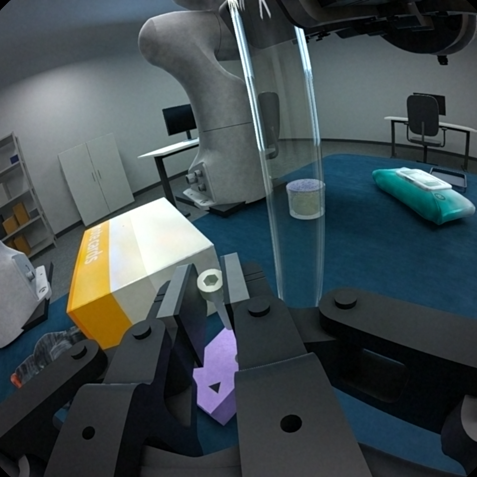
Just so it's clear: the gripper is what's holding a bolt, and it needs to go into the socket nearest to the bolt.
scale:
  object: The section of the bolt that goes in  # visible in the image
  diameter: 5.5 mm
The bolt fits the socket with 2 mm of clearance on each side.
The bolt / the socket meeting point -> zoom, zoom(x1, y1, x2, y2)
zoom(160, 250, 290, 380)
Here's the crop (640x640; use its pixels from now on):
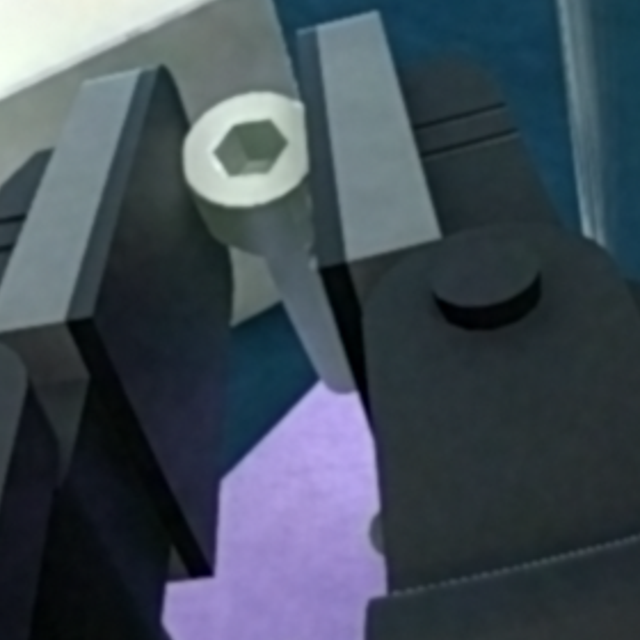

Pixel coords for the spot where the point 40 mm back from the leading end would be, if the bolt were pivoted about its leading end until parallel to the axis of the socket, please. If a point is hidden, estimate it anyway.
(251, 91)

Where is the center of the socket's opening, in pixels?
(405, 529)

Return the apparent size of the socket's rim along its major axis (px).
74 px

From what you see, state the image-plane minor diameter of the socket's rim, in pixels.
61 px

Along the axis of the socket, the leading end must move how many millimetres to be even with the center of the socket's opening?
32 mm

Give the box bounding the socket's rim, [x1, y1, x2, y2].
[368, 498, 442, 560]

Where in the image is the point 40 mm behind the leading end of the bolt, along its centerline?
(254, 159)

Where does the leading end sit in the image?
(346, 373)

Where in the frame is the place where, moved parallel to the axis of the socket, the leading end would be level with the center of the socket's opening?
(398, 518)

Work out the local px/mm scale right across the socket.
7.8

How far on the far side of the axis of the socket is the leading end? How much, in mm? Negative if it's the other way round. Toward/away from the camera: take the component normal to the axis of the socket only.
2

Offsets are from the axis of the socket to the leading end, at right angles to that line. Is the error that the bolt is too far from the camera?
Yes

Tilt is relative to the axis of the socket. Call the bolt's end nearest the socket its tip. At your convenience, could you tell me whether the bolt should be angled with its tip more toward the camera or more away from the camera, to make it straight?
Toward

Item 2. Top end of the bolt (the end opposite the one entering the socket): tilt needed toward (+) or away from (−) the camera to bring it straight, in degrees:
-12°

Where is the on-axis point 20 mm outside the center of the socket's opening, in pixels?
(375, 447)

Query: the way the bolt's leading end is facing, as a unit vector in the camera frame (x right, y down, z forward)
[0.16, 0.73, 0.66]

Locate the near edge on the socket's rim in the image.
(416, 558)
